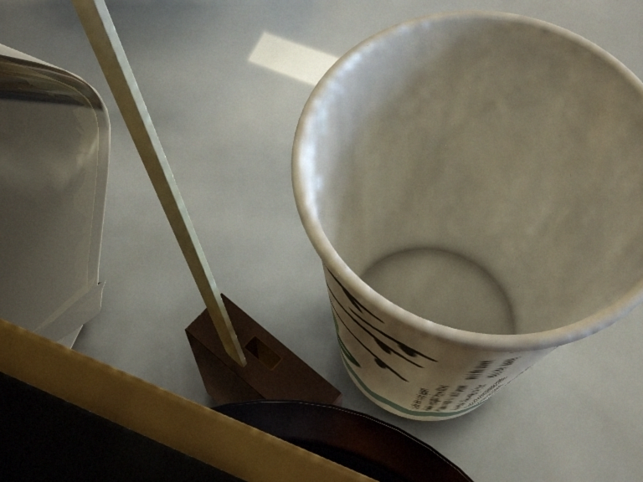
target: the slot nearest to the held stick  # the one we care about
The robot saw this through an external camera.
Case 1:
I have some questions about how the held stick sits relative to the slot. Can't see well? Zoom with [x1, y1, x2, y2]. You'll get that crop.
[160, 290, 320, 450]
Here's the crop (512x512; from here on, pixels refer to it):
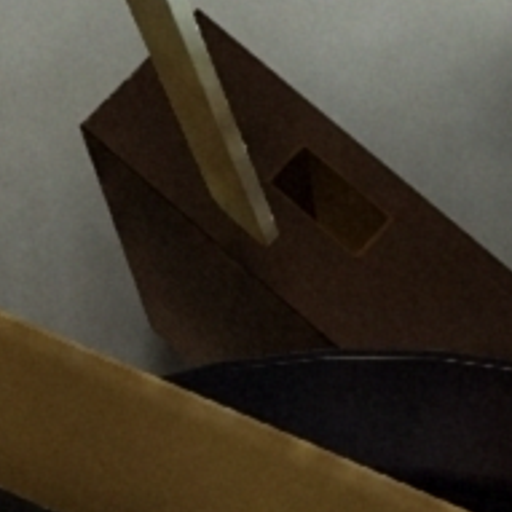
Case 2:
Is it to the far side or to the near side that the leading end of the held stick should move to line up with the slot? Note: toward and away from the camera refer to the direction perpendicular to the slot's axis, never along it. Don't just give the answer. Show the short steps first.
Bottom at [247, 220], slot at [329, 199]
Gap along the axis ≈ 3.1 mm
Pushed straight in, it lands at [250, 233]
Its miss has a component of 18.0 px to the near side
Scale that way ≈ 11.66 px/mm
Offset = 18.0 / 11.66 = 1.5 mm
Final answer: far side
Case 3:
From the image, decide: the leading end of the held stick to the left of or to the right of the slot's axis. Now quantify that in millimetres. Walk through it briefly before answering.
Bottom at [247, 220], slot at [329, 199]
Gap along the axis ≈ 3.1 mm
Pushed straight in, it lands at [250, 233]
Its miss has a component of 83.8 px left
Scale that way ≈ 12.31 px/mm
Offset = 83.8 / 12.31 = 6.8 mm
Final answer: 6.8 mm left
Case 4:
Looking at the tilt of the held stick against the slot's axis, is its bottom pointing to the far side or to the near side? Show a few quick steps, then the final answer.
If it were straight, the held stick would be seen about 19° from end-on
It's seen about 22° from end-on
Its back end leans 22 - 19 = 3° to the far side, so its bottom points to the near side
Final answer: near side
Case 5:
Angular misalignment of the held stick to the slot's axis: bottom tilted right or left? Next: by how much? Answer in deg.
4° right
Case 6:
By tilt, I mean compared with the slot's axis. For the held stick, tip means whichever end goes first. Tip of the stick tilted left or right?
Right
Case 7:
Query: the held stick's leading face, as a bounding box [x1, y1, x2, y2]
[213, 189, 281, 252]
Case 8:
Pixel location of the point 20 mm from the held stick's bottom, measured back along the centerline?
[207, 126]
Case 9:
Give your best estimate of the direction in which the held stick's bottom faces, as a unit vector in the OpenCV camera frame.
[0.06, 0.47, 0.88]
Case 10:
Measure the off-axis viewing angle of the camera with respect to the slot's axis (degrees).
19
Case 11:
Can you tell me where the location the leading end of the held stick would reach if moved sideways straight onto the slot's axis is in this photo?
[327, 187]
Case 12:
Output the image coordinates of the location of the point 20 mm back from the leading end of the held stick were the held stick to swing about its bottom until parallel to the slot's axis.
[228, 134]
